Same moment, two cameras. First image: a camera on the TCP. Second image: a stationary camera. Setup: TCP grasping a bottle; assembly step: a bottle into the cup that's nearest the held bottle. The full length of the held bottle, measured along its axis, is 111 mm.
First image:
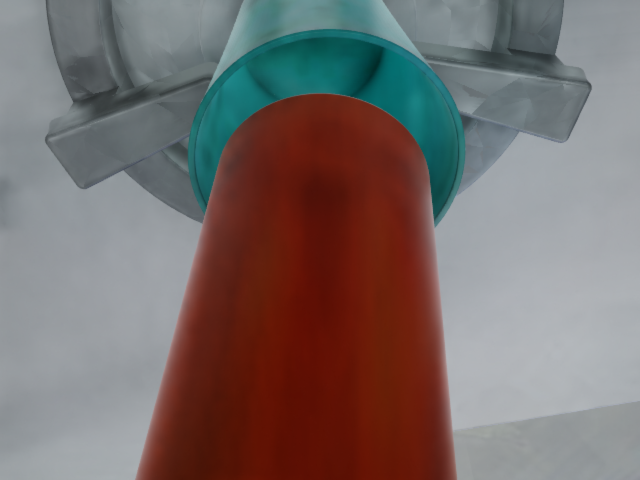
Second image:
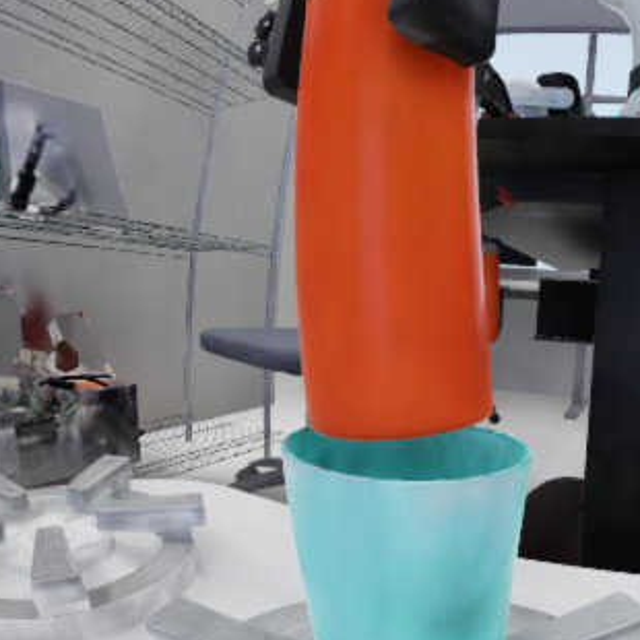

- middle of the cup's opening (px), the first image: (327, 167)
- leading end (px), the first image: (323, 184)
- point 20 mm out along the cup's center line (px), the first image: (333, 231)
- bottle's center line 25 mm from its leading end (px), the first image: (314, 284)
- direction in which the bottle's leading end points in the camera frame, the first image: [0.05, -0.63, 0.77]
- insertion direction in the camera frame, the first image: [-0.04, -0.57, 0.82]
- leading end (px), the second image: (401, 419)
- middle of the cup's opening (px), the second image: (406, 444)
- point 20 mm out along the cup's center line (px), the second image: (410, 340)
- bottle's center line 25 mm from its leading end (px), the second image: (392, 287)
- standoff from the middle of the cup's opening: 4.8 mm
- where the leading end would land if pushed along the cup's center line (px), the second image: (400, 443)
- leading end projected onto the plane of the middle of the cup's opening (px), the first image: (321, 170)
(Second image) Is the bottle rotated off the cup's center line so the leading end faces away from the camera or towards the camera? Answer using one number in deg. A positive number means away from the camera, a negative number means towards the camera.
0
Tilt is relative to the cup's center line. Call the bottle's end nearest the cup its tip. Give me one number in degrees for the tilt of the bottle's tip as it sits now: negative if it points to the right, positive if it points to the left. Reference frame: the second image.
-7°
